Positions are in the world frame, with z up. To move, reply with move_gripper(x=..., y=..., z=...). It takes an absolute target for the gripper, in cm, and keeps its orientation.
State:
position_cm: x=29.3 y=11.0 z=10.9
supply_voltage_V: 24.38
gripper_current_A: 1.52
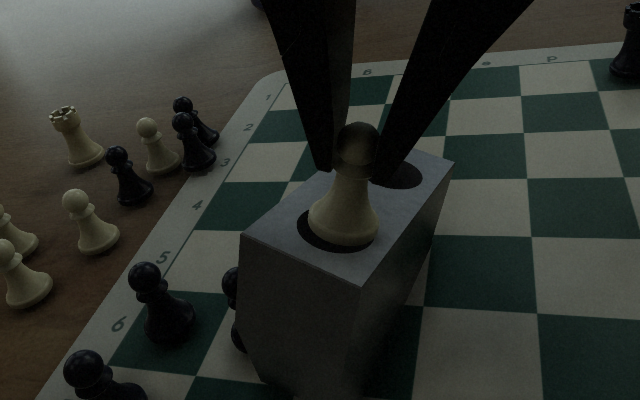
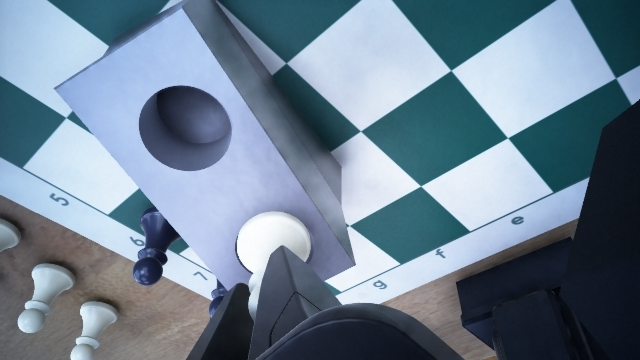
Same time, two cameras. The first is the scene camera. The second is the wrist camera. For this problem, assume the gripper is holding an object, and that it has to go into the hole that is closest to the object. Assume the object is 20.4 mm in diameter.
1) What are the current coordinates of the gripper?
x=29.3 y=11.0 z=10.9
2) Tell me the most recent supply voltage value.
24.38 V
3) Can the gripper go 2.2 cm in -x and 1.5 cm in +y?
move_gripper(x=27.1, y=12.5, z=10.9)
